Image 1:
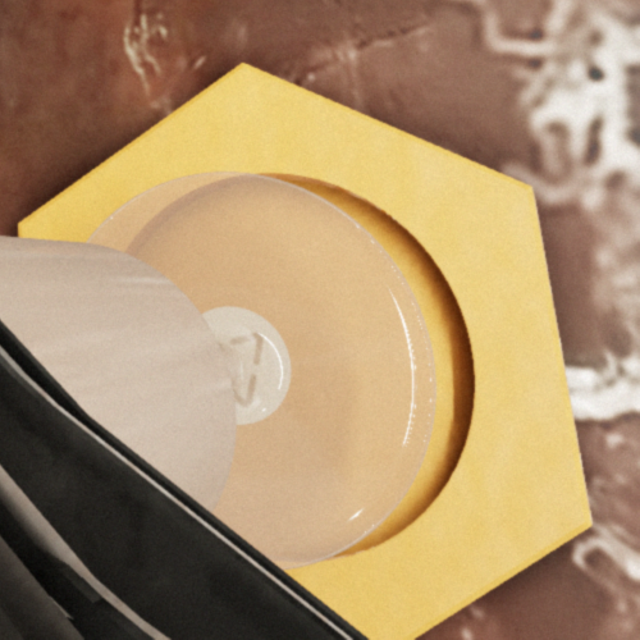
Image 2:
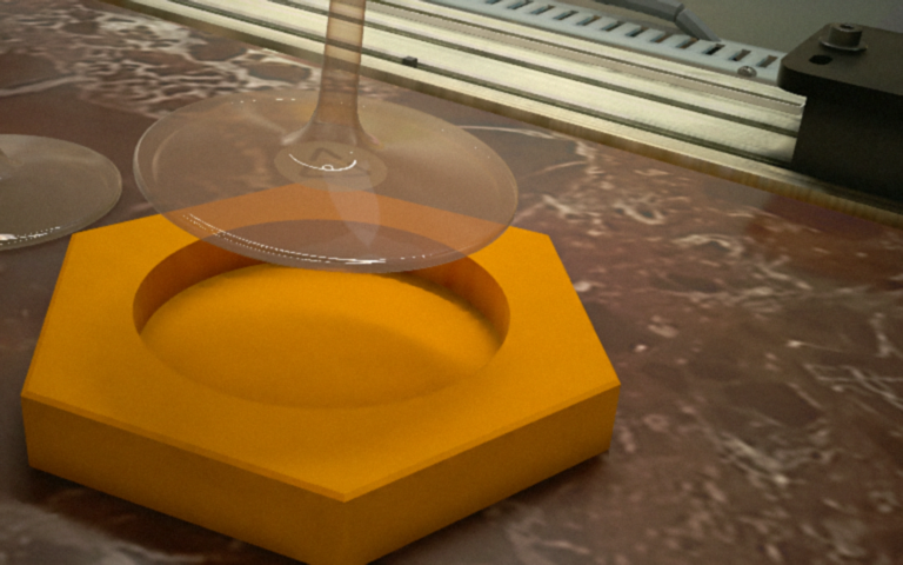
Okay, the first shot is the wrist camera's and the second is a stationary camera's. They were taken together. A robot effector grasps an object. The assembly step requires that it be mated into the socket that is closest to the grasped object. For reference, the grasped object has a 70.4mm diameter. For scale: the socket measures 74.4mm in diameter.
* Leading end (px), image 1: x=235, y=364
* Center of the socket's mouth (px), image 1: x=276, y=359
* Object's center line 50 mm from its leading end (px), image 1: x=173, y=380
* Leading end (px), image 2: x=330, y=175
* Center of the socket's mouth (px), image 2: x=325, y=300
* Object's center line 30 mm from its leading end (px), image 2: x=346, y=18
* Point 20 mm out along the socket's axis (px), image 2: x=327, y=210
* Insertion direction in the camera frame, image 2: [-0.08, 0.87, 0.48]
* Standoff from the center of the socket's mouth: 28.7 mm
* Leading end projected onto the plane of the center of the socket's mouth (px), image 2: x=326, y=308
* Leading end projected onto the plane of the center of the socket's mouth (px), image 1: x=263, y=369
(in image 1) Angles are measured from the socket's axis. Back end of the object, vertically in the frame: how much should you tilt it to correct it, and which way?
5°, up
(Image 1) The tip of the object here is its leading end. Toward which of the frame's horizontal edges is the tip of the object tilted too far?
Toward the top edge
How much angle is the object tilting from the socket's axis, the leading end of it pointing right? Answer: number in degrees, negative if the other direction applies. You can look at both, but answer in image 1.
+1
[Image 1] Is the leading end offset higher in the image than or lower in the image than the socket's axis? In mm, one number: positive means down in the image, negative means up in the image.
+1.8
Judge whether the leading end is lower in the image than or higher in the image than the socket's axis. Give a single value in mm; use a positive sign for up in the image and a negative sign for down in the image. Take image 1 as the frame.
-1.8
